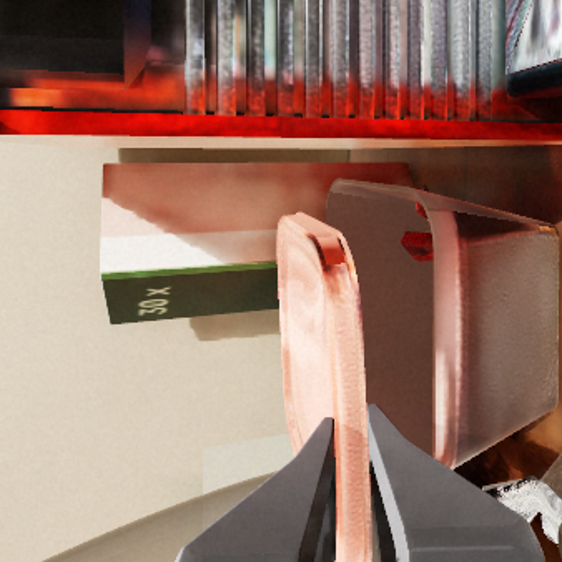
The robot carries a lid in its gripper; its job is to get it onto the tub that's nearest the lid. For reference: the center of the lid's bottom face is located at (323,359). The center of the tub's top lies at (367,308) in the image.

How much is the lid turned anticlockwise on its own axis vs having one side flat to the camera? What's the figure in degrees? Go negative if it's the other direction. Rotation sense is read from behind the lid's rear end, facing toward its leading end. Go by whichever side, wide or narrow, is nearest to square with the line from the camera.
-21.1
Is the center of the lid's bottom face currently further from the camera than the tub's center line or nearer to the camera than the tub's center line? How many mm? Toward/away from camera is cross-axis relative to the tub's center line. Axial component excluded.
Further, 7.3 mm
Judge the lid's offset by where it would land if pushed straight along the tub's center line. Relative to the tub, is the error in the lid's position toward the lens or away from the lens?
Away from the lens
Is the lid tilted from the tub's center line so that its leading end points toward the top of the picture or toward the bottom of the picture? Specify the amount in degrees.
Up, 0.5°
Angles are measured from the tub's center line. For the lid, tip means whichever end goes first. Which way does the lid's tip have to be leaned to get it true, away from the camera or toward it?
Away
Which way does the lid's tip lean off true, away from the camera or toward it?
Toward
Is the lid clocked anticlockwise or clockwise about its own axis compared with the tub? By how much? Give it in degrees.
Anticlockwise, 0.8°
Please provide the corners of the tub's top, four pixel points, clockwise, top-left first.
(324,176), (437,188), (435,516), (324,382)
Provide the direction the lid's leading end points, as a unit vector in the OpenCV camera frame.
[0.97, -0.05, 0.23]
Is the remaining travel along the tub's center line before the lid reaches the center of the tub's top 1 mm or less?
No
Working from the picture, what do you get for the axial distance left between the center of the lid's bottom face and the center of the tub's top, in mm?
17.5 mm
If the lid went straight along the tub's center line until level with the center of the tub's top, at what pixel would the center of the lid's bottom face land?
(366,353)
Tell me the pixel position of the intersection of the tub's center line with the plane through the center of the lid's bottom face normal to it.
(325,312)
